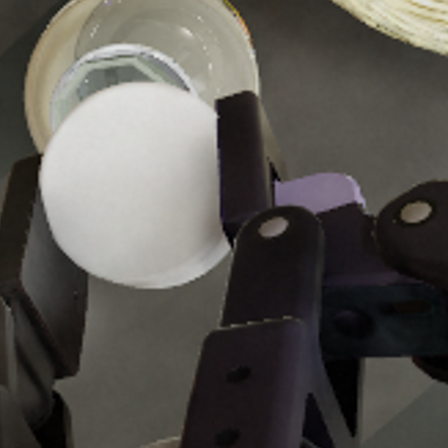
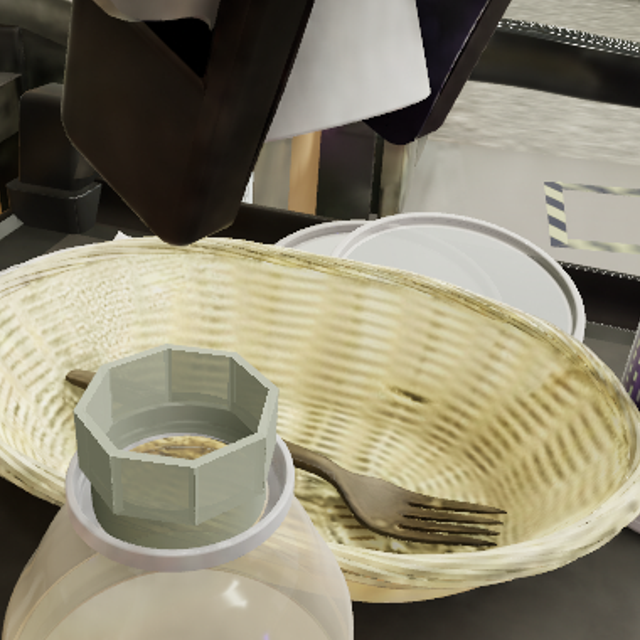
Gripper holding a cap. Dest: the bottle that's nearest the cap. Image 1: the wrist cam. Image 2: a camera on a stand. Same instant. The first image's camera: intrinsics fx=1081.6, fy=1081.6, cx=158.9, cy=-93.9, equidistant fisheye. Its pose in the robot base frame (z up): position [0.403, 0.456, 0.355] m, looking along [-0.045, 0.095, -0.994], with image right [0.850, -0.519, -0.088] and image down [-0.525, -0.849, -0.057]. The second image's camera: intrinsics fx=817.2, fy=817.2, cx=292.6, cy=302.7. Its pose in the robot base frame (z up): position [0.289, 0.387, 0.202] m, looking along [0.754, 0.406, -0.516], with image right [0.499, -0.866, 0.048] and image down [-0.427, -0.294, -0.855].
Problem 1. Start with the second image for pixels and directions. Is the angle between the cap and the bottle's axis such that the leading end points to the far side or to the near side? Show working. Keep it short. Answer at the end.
If it were straight, the cap would be seen about 71° from end-on
It's seen about 85° from end-on
Its back end leans 85 - 71 = 14° to the far side, so its leading end points to the near side
Answer: Near side

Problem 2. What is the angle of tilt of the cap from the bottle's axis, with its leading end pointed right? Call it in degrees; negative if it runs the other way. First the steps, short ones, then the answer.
Leading end at [283, 124]
10 mm back along its center line: [265, 35]
If it were straight, that would be at [287, 35]
The difference has a component of 21.0 px left
At about 9.03 px/mm, that's 21.0 / 9.03 = 2.3 mm
Its back end leans asin(2.3 / 10) = 13° that way, so its leading end points right
Answer: 13
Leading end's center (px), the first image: [153, 191]
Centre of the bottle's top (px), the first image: [116, 123]
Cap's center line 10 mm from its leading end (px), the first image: [141, 183]
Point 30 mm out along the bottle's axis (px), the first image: [95, 146]
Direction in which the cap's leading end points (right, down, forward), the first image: [0.19, 0.38, 0.91]
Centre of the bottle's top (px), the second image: [178, 398]
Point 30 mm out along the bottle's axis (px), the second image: [172, 202]
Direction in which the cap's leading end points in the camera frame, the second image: [0.20, 0.94, 0.29]
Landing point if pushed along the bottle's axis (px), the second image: [271, 401]
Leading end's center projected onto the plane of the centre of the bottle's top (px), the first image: [171, 152]

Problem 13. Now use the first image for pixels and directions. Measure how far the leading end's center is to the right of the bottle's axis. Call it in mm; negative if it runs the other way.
11.5

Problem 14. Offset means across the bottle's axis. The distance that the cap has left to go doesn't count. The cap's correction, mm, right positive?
-11.5 mm

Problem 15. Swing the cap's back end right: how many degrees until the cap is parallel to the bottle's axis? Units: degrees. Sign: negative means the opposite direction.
6
